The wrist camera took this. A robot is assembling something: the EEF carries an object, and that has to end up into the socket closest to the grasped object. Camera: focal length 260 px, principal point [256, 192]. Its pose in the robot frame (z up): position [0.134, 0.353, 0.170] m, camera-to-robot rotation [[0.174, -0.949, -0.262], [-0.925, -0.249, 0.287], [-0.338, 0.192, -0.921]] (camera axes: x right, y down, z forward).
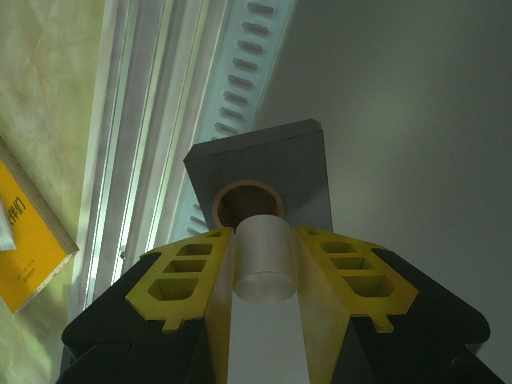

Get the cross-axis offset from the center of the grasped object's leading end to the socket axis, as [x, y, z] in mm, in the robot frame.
[4.1, 6.6, 3.7]

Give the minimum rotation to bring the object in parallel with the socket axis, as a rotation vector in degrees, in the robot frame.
[-3, 13, 5]

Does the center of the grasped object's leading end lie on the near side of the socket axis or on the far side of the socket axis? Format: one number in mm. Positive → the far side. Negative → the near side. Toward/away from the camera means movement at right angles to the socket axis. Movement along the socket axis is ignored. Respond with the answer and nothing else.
5.6

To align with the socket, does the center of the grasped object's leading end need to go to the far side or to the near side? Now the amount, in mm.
Near side, 5.6 mm

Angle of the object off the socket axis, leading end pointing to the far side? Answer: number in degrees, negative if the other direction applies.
-14

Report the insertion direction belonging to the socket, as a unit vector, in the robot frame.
[0.20, 0.38, -0.90]

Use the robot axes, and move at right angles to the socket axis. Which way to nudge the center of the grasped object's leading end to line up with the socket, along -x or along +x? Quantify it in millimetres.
+x, 4.1 mm

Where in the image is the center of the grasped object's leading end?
[263, 233]

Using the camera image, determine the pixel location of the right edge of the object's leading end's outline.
[290, 233]

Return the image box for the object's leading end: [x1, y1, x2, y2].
[235, 214, 290, 250]

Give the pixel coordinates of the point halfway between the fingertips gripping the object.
[263, 237]

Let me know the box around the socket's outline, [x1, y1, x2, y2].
[217, 184, 278, 237]

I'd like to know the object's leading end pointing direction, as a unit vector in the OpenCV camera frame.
[-0.01, -0.66, 0.75]

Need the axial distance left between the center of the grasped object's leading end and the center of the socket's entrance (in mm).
8.6 mm

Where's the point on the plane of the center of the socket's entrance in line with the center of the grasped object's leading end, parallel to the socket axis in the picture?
[262, 222]
